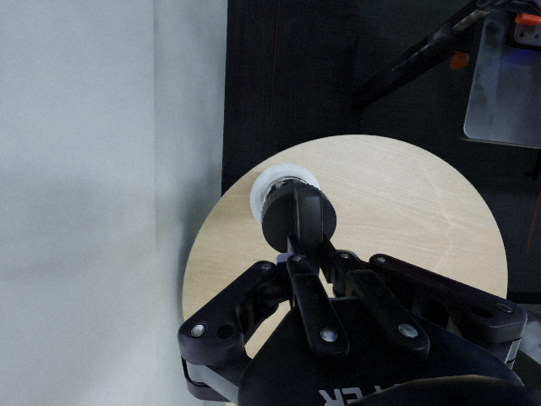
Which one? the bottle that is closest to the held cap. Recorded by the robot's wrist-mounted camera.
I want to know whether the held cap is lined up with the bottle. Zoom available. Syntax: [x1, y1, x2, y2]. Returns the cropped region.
[200, 140, 340, 280]
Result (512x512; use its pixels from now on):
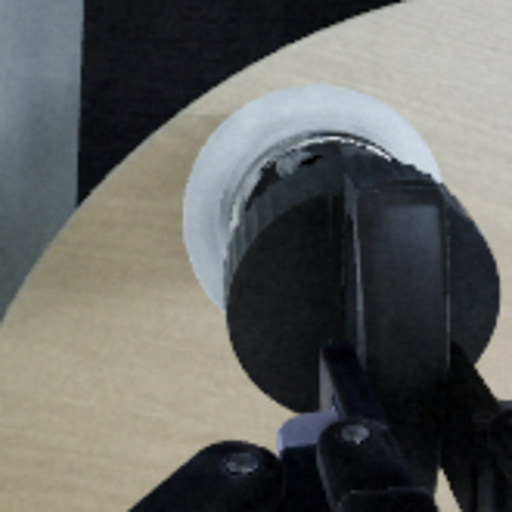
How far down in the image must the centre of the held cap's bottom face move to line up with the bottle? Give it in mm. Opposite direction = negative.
-8.1
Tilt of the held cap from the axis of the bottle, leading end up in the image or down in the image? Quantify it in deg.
17° up
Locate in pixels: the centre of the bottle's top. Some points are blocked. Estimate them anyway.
(331, 234)
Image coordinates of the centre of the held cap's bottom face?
(350, 274)
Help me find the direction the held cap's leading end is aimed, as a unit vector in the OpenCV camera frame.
[-0.06, -0.41, 0.91]
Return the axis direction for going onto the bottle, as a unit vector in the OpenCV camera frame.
[-0.04, -0.13, 0.99]
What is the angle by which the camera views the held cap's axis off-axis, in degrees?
29
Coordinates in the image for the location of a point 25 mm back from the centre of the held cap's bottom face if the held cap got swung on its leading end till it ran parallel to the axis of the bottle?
(367, 293)
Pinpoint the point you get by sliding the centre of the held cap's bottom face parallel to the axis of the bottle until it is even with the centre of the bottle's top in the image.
(339, 261)
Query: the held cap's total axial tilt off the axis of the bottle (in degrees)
17
